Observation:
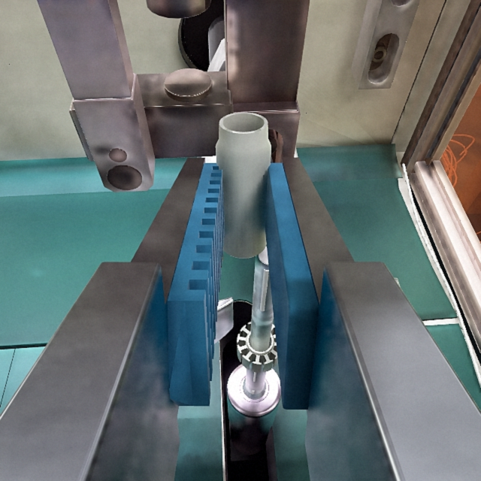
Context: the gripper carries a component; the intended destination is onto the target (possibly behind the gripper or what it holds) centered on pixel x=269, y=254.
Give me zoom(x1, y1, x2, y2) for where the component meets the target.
zoom(90, 90, 320, 320)
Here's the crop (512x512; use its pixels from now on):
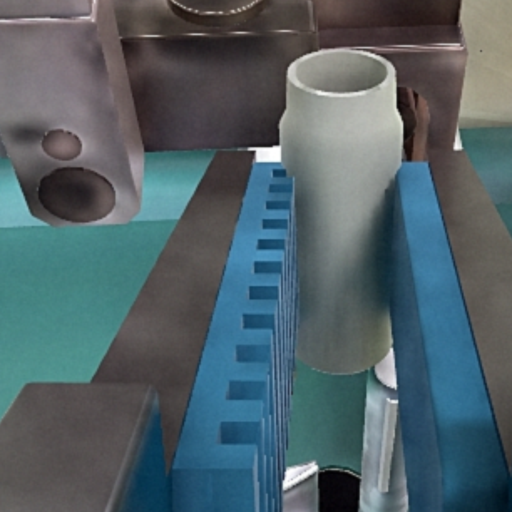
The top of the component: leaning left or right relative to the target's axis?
left
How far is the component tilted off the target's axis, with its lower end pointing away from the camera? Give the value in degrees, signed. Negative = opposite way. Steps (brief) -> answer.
If it were straight, the component would be seen about 35° from end-on
It's seen about 49° from end-on
Its top leans 49 - 35 = 14° away from the camera, so its lower end points towards the camera
=> -14
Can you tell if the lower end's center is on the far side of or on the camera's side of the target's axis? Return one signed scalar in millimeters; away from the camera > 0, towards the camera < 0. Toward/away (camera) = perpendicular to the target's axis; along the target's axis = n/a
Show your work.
Lower end at (340, 341), target at (399, 366)
Gap along the axis ≈ 11.5 mm
Pushed straight on, it lands at (339, 398)
Its miss has a component of 36.0 px towards the camera
Scale that way ≈ 7.16 px/mm
Offset = 36.0 / 7.16 = 5.0 mm
=> -5.0
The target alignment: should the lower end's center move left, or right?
right
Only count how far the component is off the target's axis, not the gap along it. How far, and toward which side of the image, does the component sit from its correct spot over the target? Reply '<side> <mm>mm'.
left 6.8mm
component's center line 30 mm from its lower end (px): (341, 77)
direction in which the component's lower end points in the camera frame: [0.00, 0.76, 0.65]
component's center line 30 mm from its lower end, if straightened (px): (345, 126)
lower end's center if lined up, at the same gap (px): (406, 308)
